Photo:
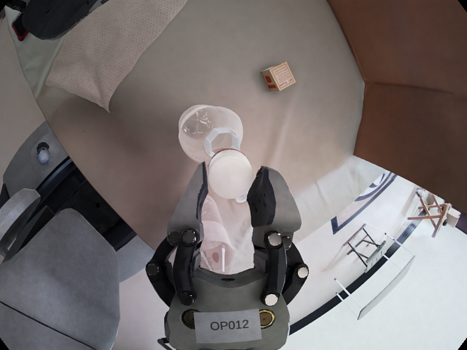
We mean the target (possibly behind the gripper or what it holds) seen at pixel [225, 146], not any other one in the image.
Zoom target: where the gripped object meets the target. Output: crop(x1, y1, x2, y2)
crop(170, 110, 270, 210)
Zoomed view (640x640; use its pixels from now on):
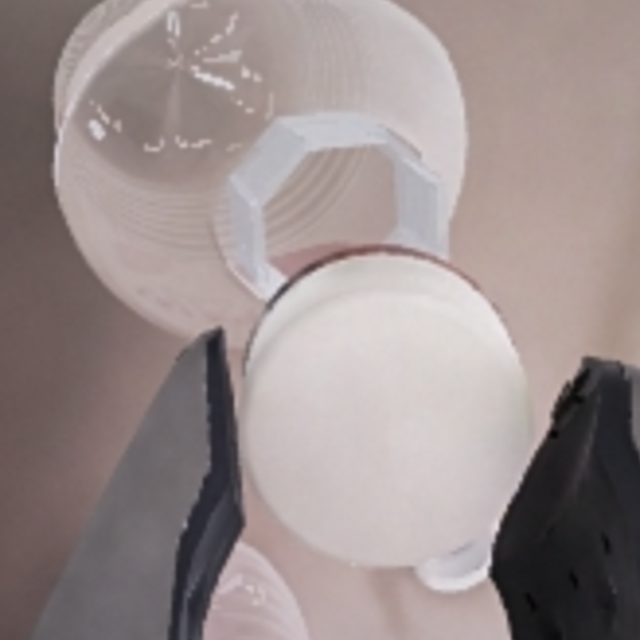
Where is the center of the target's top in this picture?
x=352, y=232
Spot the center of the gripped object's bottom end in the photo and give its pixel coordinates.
x=380, y=380
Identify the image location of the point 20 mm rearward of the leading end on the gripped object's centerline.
x=384, y=429
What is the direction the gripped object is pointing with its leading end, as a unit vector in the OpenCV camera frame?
[-0.04, -0.27, 0.96]
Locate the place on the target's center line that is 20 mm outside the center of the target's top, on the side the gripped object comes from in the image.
x=398, y=274
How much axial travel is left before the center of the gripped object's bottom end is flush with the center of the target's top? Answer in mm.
10.3 mm
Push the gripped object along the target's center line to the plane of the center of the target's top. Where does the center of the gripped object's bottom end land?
x=358, y=353
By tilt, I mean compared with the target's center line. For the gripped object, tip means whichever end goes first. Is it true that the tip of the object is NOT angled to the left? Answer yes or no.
yes
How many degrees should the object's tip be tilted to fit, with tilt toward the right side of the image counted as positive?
-14.2°
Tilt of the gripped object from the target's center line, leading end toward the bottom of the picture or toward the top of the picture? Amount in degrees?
Down, 6.2°
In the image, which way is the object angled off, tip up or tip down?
Tip down
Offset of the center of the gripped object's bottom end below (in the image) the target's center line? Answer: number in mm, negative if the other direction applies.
15.6
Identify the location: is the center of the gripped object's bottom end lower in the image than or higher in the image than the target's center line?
Lower
